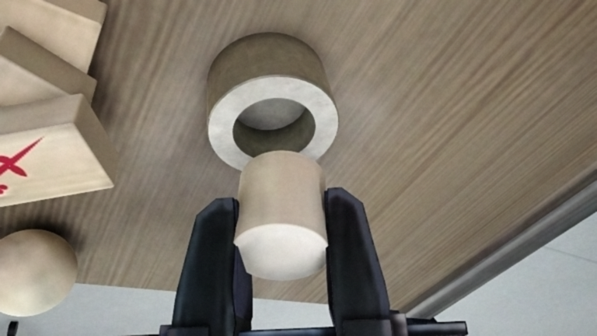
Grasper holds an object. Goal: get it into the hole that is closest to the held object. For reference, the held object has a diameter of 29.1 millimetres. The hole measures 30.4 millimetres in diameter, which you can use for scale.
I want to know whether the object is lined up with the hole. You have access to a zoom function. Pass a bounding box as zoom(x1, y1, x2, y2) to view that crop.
zoom(140, 0, 420, 280)
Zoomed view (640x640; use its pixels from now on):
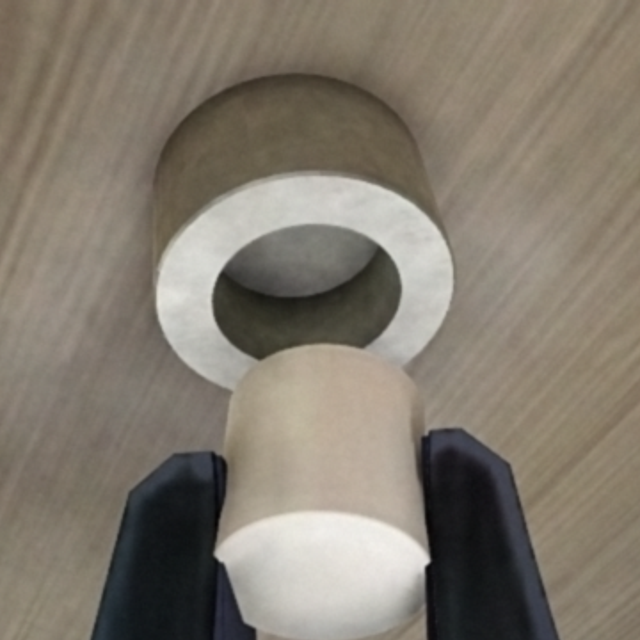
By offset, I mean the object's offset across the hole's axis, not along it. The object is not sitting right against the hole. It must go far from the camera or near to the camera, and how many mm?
Near to the camera, by 4.8 mm.
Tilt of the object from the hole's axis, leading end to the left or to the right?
right
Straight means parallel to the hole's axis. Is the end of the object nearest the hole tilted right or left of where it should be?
right
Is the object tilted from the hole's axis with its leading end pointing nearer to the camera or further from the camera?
further
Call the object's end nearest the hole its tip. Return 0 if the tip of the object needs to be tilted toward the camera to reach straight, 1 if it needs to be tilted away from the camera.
0
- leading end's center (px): [327, 414]
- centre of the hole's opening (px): [307, 300]
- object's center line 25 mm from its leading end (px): [322, 552]
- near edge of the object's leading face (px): [316, 342]
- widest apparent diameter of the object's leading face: 194 px
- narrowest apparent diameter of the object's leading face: 133 px
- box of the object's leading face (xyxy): [229, 343, 423, 476]
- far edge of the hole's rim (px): [318, 365]
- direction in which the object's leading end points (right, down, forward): [0.00, -0.70, 0.71]
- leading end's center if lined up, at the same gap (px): [323, 393]
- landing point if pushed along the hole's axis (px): [311, 321]
